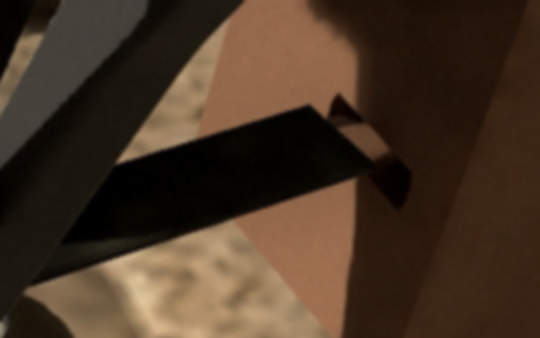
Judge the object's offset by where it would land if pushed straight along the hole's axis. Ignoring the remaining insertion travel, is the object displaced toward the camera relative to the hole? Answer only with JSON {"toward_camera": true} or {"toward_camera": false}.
{"toward_camera": true}
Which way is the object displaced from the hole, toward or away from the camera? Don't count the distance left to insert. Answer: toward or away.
toward
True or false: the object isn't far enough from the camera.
True
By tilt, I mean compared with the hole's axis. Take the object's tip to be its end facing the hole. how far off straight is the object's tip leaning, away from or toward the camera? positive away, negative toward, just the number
+2°
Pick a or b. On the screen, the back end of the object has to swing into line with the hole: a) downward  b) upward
b
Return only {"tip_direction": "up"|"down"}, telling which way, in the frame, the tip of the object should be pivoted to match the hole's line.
{"tip_direction": "down"}
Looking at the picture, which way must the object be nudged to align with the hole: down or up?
Down
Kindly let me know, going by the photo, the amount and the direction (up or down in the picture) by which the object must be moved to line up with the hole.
Down, 1.9 mm
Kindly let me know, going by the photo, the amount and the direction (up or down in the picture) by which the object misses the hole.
Up, 1.9 mm
